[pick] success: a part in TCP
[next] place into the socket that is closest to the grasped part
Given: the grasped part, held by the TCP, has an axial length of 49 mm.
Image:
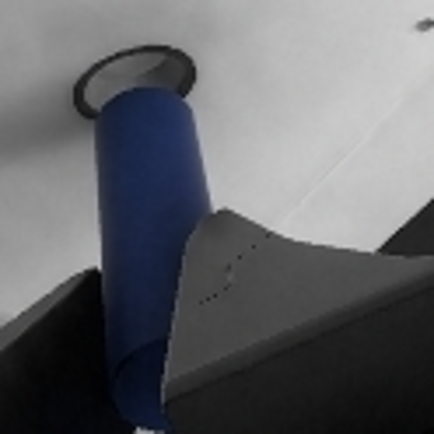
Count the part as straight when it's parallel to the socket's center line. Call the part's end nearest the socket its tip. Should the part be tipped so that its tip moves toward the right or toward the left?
Its tip should move toward the left.
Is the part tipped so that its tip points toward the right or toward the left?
Its tip points toward the right.
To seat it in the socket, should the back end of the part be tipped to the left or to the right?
right
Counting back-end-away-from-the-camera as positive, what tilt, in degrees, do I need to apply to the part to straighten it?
21 degrees
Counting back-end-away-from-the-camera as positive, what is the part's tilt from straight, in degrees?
-21 degrees
